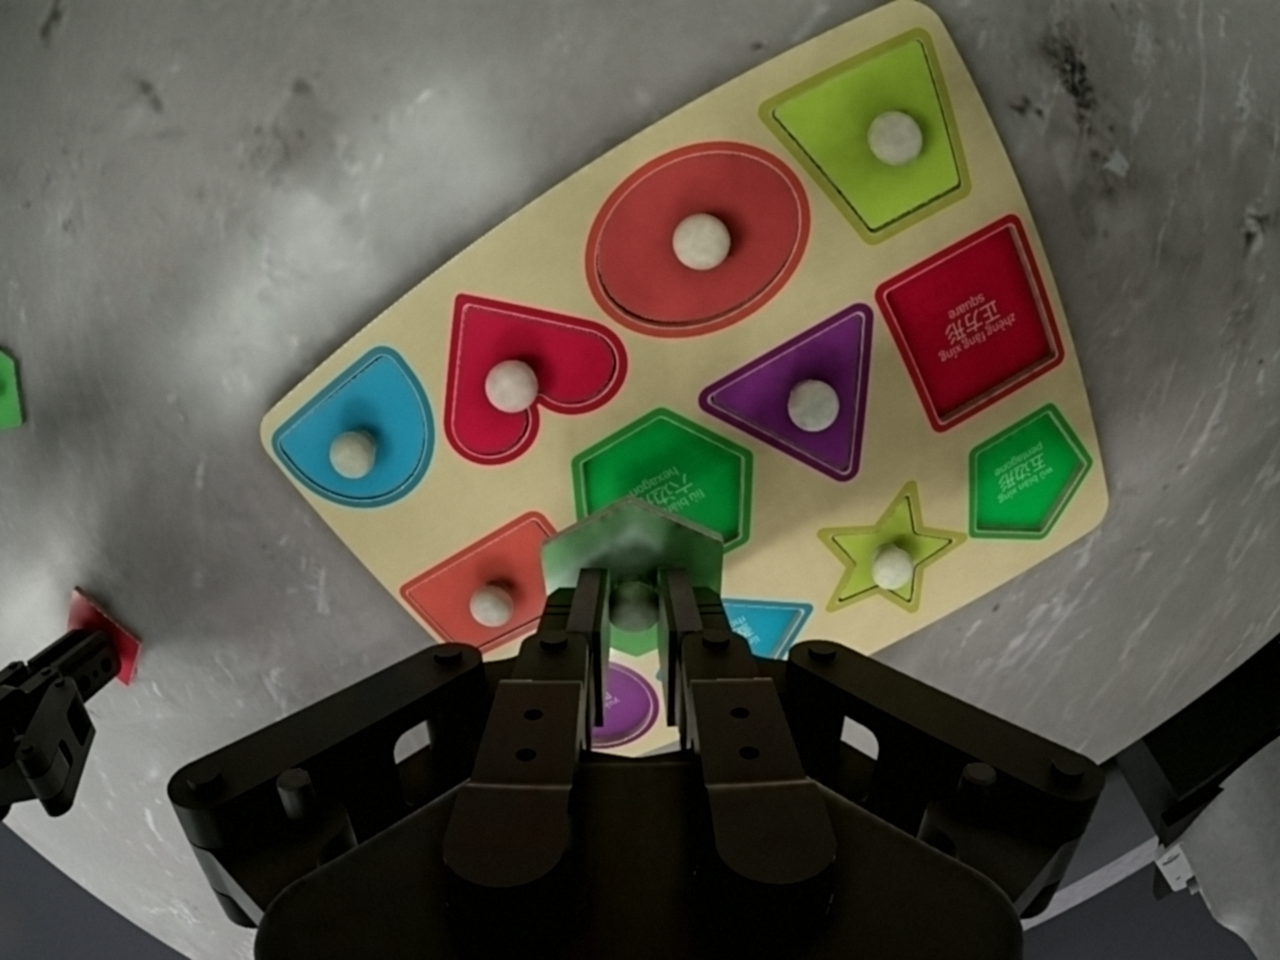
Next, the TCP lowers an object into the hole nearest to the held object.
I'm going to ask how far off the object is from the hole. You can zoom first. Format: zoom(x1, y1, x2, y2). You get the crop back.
zoom(410, 350, 860, 800)
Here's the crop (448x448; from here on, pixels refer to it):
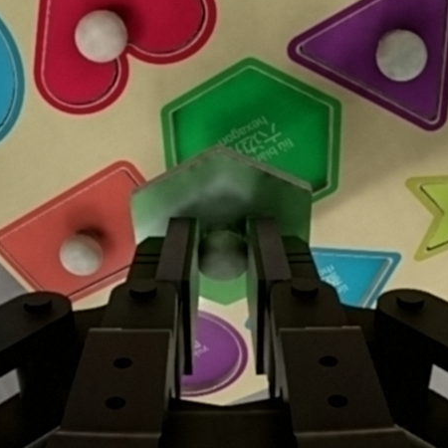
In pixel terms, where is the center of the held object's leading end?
[222, 228]
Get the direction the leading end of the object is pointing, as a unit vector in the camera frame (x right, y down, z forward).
[-0.02, -0.51, 0.86]
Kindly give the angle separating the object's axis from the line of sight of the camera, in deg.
39
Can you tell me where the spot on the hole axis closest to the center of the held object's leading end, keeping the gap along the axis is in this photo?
[255, 208]
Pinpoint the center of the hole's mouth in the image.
[252, 150]
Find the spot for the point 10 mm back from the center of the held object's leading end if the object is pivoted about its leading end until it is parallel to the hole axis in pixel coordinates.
[221, 252]
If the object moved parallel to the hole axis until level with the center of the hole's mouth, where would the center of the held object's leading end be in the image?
[223, 168]
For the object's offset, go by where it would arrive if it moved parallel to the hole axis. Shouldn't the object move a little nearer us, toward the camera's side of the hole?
Yes
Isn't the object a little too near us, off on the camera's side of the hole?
No
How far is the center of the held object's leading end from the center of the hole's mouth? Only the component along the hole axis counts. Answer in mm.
29.1 mm
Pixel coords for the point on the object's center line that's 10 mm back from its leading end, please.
[222, 254]
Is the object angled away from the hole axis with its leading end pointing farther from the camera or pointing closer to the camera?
closer
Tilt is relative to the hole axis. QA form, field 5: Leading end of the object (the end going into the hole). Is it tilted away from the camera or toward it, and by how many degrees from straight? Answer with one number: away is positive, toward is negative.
-3°
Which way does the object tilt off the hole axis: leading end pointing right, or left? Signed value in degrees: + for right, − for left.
-1
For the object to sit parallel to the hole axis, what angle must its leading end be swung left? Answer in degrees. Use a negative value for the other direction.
-1
